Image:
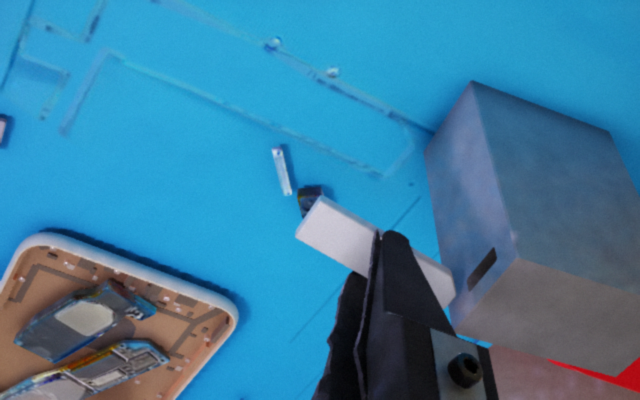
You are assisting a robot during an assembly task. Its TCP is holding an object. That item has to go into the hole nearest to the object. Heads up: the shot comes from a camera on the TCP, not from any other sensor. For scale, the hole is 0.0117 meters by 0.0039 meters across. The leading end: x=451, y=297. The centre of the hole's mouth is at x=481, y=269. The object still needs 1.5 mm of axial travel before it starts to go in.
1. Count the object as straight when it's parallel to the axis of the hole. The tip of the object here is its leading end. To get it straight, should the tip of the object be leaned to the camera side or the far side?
Lean it 4° to the far side.
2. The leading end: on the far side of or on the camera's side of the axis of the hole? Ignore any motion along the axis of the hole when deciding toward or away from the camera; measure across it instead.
Far side
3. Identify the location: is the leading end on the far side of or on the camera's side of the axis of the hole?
Far side
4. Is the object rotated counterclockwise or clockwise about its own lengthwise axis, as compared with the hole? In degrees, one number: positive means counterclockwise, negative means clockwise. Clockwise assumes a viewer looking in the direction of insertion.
13
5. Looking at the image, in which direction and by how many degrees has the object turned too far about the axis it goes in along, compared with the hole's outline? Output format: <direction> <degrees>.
counterclockwise 13
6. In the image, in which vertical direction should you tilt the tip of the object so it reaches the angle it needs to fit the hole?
Up
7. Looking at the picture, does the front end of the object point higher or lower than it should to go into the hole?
lower
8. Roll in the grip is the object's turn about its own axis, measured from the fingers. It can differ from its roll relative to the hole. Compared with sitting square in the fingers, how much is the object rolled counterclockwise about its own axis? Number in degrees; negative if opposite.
12
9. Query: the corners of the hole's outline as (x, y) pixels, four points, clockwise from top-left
x=494, y=246, x=497, y=259, x=468, y=293, x=466, y=279
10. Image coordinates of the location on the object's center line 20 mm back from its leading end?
x=377, y=255
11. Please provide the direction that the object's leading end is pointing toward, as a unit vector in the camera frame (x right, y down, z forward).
[0.85, 0.49, 0.18]
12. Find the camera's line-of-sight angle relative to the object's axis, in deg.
67
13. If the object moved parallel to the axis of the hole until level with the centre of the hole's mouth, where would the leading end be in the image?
x=457, y=299
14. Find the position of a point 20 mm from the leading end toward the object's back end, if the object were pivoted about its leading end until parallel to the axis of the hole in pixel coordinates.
x=371, y=274
